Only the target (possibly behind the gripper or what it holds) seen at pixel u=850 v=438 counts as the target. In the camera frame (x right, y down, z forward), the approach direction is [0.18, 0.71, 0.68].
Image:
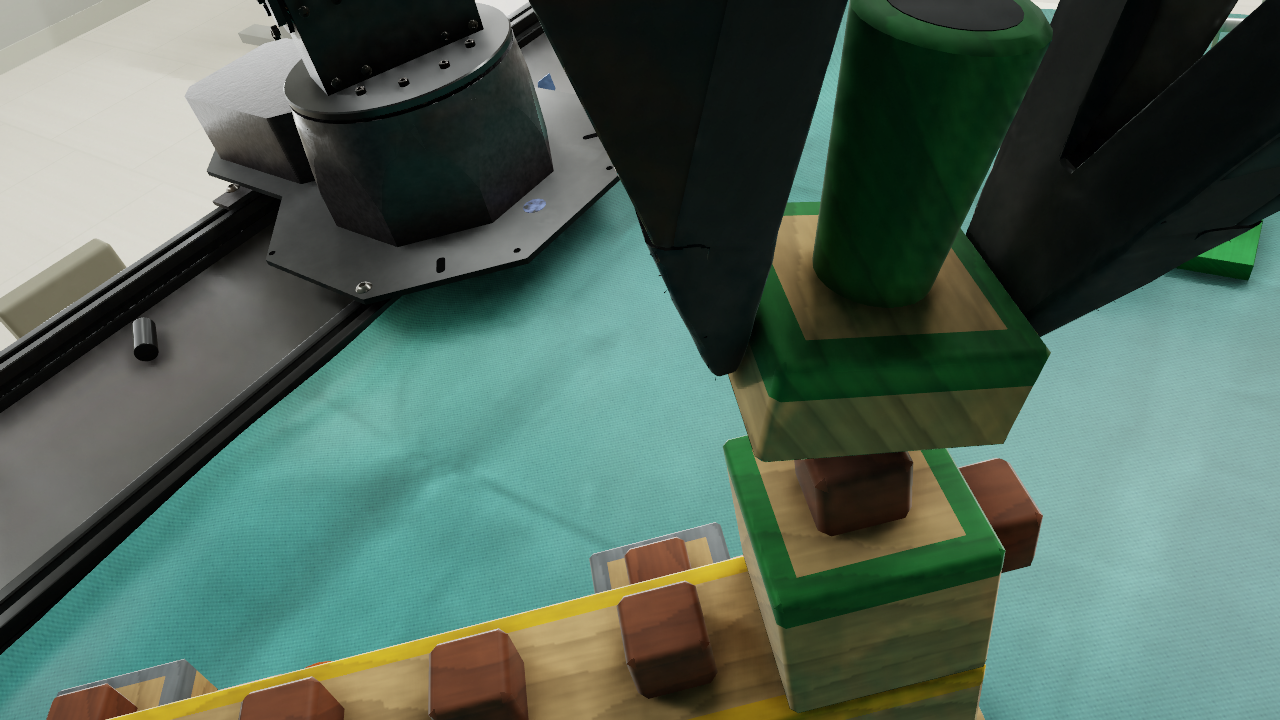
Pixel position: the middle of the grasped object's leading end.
(842, 367)
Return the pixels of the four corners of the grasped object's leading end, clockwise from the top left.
(699, 296), (910, 287), (1008, 449), (755, 468)
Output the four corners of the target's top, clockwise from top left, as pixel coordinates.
(790, 417), (878, 394), (914, 461), (819, 486)
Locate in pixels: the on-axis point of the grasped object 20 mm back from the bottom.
(880, 240)
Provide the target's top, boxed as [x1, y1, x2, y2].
[790, 394, 914, 486]
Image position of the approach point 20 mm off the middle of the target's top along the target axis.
(846, 329)
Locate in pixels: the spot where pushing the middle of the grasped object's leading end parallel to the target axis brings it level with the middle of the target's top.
(844, 419)
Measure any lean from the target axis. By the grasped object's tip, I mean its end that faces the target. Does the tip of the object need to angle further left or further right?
Further right
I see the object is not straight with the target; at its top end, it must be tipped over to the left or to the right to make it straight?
It must be tipped to the left.
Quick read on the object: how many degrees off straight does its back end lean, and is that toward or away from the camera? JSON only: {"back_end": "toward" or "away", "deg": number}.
{"back_end": "away", "deg": 3}
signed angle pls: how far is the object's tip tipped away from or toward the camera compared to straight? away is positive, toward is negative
-3°
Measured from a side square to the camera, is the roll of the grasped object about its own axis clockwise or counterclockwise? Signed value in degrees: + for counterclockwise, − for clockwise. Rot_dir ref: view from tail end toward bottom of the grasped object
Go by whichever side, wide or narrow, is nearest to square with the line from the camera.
29
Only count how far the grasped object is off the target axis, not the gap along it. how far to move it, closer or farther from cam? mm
closer, 3.5 mm
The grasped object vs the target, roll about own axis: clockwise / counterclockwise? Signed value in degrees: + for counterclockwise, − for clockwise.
-1
